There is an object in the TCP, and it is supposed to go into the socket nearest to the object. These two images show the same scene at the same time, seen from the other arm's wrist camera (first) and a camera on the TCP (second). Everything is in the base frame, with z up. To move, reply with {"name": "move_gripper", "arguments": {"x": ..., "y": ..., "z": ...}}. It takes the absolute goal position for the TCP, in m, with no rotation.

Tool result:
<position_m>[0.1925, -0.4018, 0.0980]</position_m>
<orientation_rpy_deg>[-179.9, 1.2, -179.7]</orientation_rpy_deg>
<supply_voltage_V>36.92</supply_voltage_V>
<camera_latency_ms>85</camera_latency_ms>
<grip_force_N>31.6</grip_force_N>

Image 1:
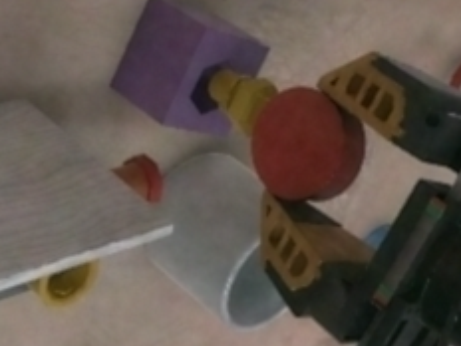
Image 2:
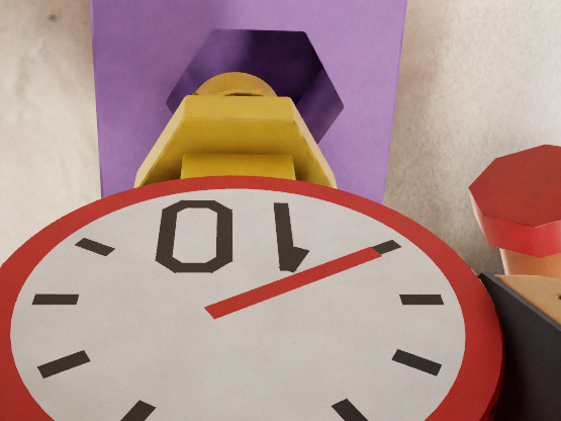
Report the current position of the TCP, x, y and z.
[0.1925, -0.4018, 0.0980]
